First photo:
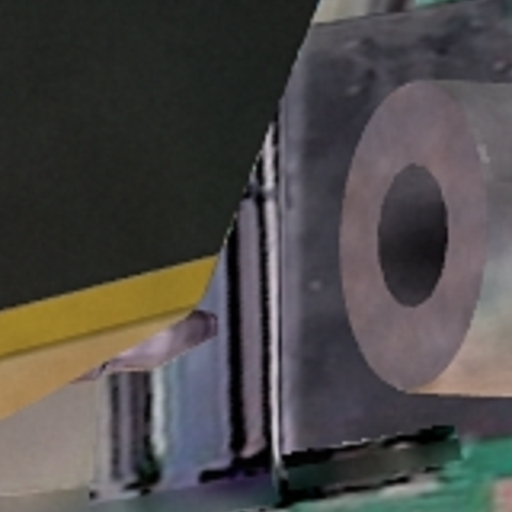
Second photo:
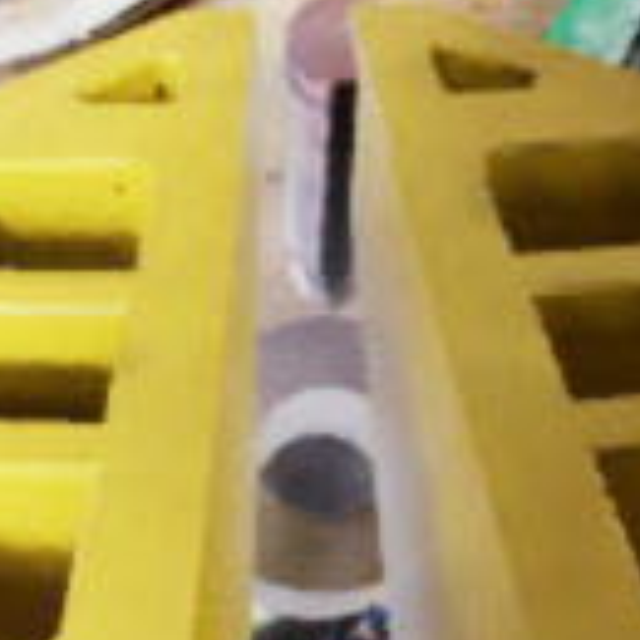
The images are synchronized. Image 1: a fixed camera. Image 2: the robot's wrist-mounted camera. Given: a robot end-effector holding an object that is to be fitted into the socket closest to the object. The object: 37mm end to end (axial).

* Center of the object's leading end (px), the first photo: (213, 324)
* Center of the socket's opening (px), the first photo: (412, 235)
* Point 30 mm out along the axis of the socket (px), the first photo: (83, 220)
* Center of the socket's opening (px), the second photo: (325, 451)
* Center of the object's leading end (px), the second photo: (330, 304)
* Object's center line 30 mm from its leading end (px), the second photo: (339, 97)
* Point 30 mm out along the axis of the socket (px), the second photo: (340, 375)
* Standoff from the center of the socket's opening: 15 mm
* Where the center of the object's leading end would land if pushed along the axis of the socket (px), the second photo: (324, 350)
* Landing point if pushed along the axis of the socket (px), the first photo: (380, 331)
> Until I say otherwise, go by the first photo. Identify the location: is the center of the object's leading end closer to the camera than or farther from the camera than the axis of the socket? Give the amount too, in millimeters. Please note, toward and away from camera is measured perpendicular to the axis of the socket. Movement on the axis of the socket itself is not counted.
Farther, 5 mm
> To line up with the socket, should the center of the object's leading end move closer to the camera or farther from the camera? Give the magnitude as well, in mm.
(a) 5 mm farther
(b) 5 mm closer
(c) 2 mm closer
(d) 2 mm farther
b
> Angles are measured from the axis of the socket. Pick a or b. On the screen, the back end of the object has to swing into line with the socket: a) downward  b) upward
b
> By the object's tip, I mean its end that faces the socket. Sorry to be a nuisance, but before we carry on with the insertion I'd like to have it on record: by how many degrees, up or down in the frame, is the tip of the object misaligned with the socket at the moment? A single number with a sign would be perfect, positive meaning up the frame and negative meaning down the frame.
+9°
